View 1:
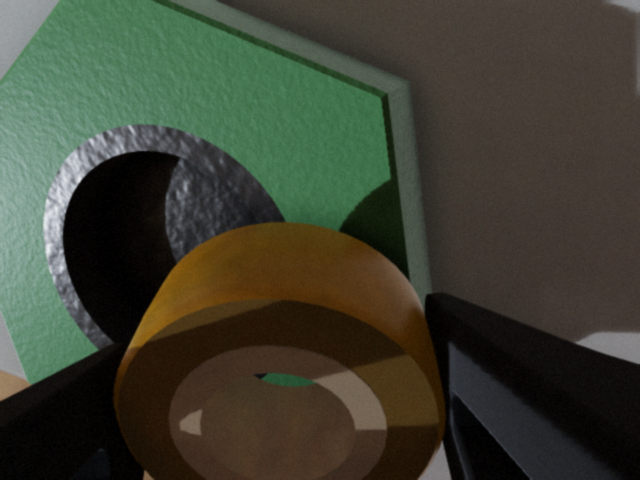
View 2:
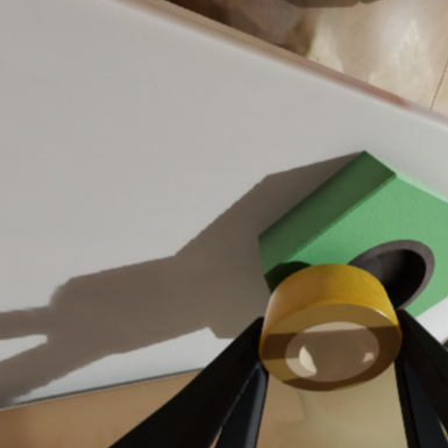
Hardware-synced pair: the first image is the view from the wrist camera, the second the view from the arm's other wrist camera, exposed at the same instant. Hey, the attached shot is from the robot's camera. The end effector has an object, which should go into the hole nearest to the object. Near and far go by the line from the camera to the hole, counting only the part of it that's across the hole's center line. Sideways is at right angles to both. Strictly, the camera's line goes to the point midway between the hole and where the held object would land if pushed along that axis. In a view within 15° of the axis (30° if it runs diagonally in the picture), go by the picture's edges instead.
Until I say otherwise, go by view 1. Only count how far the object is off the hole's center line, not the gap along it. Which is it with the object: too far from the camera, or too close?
Too close to the camera, 15.6 mm.
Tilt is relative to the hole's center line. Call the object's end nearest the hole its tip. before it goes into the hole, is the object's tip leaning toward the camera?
no
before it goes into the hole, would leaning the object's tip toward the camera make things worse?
no
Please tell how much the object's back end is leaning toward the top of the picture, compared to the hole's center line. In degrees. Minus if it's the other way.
-16
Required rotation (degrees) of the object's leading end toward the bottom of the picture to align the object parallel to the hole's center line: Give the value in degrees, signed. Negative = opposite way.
16
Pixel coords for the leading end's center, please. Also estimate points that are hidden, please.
(290, 339)
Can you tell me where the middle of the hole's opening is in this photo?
(165, 271)
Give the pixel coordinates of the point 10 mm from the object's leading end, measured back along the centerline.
(284, 384)
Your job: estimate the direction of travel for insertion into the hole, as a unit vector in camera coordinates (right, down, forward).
[0.29, -0.34, 0.90]
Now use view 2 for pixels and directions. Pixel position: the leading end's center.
(329, 310)
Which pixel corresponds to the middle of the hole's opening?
(381, 289)
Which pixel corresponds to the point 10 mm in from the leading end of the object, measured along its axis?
(331, 332)
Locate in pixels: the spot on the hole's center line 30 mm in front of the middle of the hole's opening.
(420, 349)
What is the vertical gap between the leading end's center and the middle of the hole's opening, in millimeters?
8.7 mm
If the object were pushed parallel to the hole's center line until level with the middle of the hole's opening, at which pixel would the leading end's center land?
(323, 293)
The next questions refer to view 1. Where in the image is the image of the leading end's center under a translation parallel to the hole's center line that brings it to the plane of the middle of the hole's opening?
(307, 314)
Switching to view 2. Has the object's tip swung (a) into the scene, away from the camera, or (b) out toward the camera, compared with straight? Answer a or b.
a
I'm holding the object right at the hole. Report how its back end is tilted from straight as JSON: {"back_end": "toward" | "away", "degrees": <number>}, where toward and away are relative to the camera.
{"back_end": "toward", "degrees": 14}
